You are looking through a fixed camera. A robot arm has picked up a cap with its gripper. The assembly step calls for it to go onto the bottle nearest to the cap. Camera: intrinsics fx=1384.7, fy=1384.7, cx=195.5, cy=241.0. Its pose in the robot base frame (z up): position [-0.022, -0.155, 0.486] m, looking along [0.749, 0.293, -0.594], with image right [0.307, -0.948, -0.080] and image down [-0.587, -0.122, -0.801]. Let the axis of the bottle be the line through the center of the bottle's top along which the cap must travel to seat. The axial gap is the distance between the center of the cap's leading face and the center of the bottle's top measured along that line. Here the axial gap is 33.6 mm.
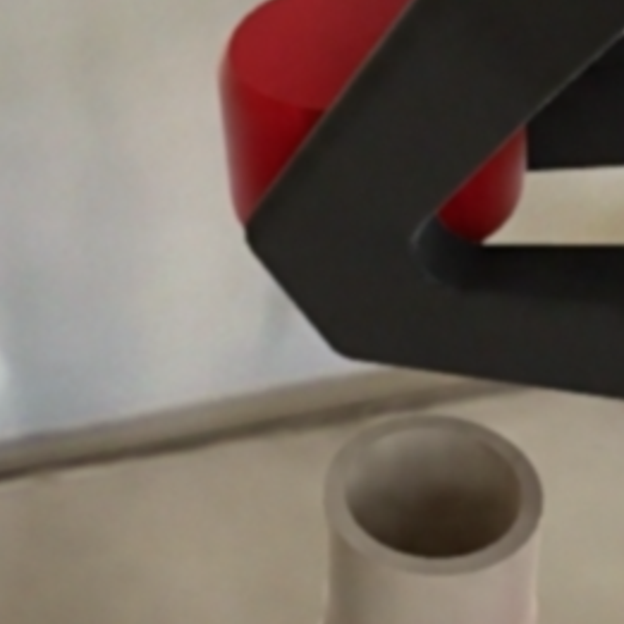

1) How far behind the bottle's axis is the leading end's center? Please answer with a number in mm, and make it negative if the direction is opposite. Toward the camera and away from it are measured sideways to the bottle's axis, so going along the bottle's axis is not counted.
4.0

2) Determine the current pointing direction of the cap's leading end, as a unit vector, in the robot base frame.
[0.03, -0.04, -1.00]

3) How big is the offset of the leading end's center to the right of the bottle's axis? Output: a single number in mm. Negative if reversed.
-5.5

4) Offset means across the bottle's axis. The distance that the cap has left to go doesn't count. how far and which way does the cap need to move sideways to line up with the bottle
5.5 mm right

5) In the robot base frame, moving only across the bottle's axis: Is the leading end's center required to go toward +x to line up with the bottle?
no

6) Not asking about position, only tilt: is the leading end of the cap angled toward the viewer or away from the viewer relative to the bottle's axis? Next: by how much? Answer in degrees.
away, 1°

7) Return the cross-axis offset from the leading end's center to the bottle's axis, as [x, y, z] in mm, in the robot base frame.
[-2.9, -6.2, 0.0]

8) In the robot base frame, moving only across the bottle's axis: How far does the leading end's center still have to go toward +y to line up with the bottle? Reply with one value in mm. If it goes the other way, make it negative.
-6.2

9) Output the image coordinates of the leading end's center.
(375, 182)

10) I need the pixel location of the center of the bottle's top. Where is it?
(432, 490)

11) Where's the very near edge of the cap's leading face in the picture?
(371, 274)

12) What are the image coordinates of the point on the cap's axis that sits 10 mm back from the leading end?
(368, 82)

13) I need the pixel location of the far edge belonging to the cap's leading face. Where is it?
(378, 103)

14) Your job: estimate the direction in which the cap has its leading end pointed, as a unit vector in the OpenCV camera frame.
[0.13, 0.79, 0.60]

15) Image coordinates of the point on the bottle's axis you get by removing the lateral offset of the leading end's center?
(440, 209)

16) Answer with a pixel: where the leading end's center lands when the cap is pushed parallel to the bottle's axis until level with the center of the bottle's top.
(376, 458)
